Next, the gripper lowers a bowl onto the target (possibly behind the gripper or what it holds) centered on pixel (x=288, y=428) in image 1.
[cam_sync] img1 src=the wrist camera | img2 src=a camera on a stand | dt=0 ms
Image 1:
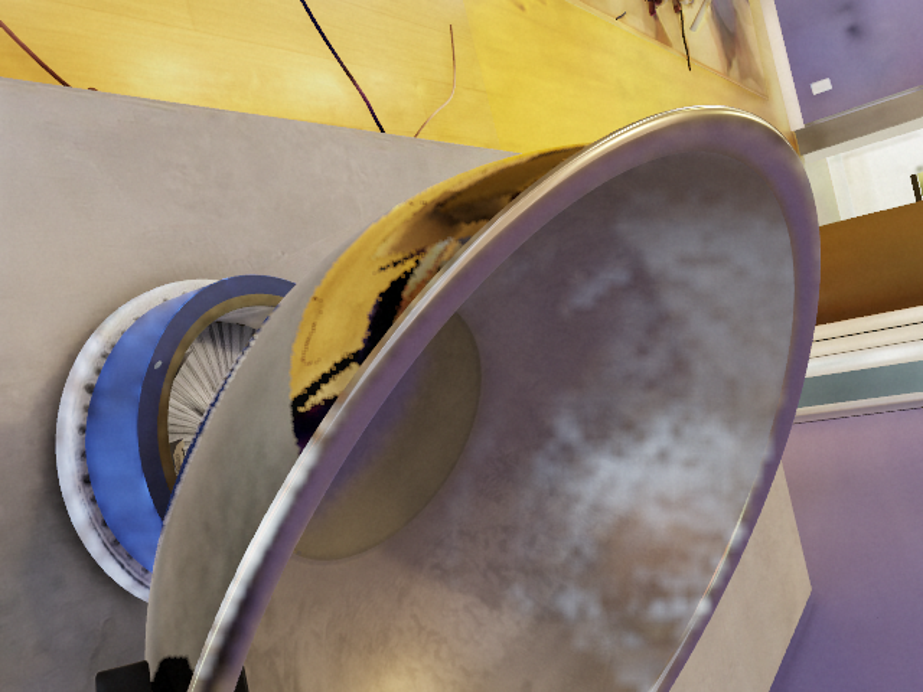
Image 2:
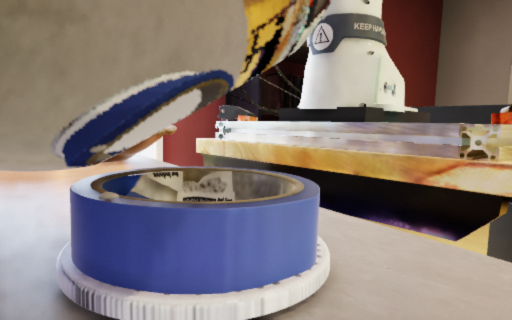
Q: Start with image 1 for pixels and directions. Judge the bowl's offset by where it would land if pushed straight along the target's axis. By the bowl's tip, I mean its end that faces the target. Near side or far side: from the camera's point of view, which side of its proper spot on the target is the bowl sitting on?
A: Far side
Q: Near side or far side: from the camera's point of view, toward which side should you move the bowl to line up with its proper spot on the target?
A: Near side
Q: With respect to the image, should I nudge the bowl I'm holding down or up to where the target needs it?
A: up
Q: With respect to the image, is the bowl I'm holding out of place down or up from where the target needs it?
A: down
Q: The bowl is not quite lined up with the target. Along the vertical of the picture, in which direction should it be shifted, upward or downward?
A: Upward
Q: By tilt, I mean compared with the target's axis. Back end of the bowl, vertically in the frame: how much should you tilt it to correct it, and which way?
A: 31°, up
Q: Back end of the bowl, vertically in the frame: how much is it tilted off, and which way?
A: 31°, down
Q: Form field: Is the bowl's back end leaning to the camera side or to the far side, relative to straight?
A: The back end leans 7° to the camera side.
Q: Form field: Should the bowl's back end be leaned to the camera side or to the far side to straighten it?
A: The back end should be leaned 7° to the far side.
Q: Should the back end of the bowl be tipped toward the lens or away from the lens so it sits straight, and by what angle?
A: Away from the lens, 7°
